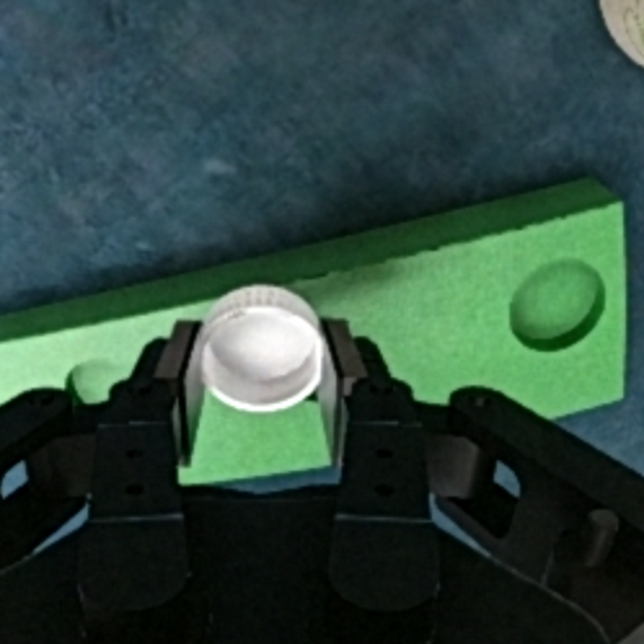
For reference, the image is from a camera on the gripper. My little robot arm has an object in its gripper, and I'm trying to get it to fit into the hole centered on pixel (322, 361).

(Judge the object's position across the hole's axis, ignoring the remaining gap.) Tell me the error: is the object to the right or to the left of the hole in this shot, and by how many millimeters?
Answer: To the left, 18.5 millimeters
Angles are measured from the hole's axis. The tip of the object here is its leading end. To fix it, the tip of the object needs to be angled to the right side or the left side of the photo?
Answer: It needs to be angled to the right side.
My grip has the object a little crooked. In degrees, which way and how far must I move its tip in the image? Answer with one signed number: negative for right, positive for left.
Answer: -6°
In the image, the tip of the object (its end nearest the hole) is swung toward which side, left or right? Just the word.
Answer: left
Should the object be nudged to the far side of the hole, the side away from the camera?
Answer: Yes
